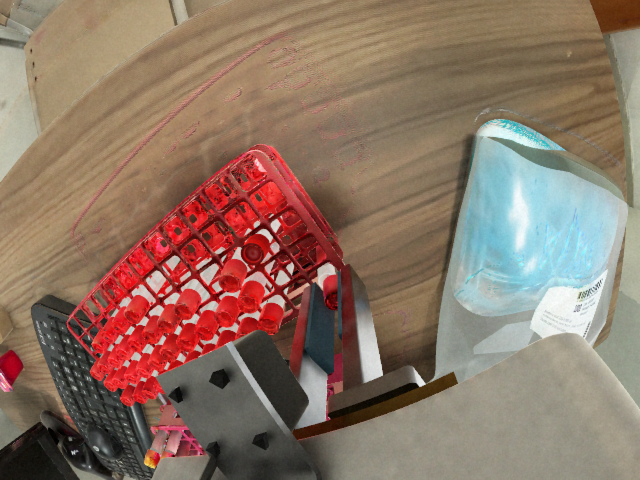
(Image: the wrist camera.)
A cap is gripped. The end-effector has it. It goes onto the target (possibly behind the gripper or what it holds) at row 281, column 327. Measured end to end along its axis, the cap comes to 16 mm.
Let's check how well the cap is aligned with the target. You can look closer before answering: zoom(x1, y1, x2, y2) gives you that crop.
zoom(290, 240, 390, 340)
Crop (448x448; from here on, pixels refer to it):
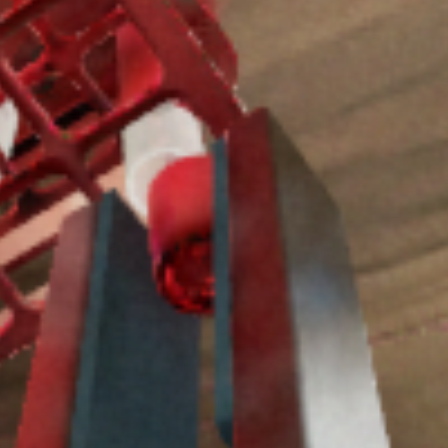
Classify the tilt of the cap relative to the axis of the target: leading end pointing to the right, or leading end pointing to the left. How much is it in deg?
2° right
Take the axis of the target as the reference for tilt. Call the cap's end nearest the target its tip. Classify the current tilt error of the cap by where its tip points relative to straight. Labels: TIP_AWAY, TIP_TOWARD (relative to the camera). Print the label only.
TIP_TOWARD
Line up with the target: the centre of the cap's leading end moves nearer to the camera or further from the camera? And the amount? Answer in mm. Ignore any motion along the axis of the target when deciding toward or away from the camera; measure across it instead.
1.1 mm nearer
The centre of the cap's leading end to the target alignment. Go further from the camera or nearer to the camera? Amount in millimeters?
1.1 mm nearer
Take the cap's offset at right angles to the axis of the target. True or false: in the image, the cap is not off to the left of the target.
True
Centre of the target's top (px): (167, 185)
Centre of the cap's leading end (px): (201, 195)
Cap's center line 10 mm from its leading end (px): (207, 245)
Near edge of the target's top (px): (161, 147)
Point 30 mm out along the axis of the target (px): (183, 305)
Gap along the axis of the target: 2.3 mm
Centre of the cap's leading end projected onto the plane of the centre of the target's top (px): (200, 187)
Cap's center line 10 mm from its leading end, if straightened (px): (208, 232)
